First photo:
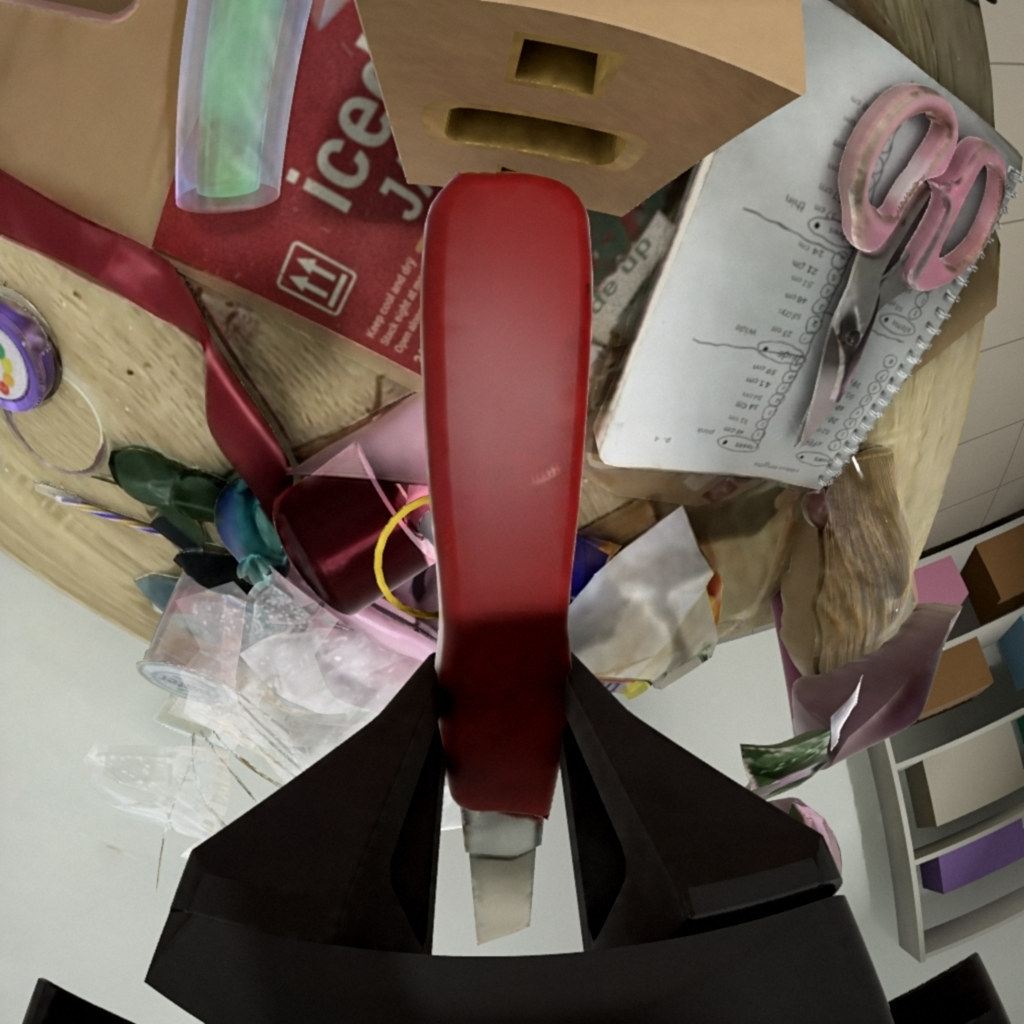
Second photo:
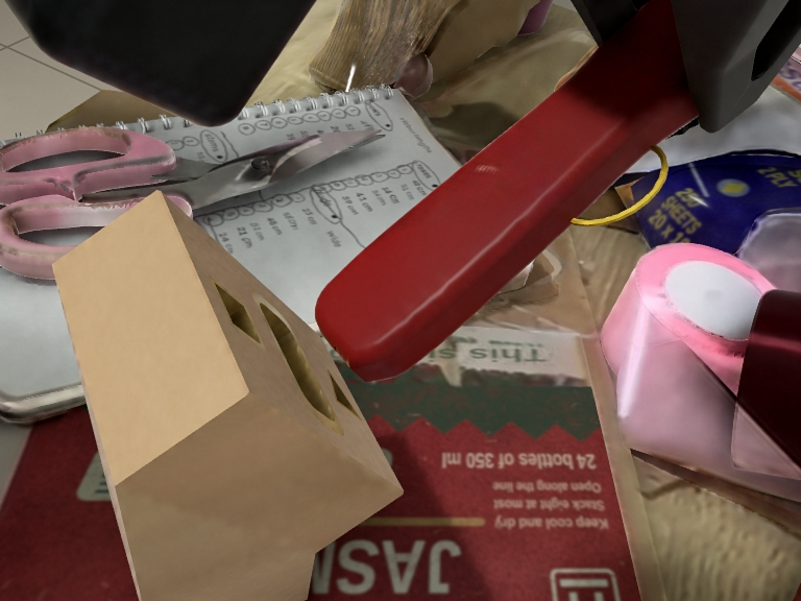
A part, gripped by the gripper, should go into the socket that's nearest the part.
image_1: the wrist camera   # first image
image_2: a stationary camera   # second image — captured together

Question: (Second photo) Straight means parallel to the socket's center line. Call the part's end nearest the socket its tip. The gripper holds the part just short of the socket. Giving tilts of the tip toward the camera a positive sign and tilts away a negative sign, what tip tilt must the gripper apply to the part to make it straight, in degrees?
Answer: -2.8°
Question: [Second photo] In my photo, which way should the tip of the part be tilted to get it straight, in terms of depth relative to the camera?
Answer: Away from the camera
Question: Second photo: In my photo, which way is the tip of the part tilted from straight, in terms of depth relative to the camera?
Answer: Toward the camera
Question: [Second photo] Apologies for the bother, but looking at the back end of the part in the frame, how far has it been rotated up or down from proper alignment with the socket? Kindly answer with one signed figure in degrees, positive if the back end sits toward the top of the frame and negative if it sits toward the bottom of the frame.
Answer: +6.8°
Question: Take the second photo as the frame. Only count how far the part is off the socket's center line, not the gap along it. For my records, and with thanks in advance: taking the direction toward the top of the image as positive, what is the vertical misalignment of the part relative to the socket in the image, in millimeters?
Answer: -3.5 mm
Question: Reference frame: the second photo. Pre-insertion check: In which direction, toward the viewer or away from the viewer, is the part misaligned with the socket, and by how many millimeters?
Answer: Toward the viewer, 1.0 mm
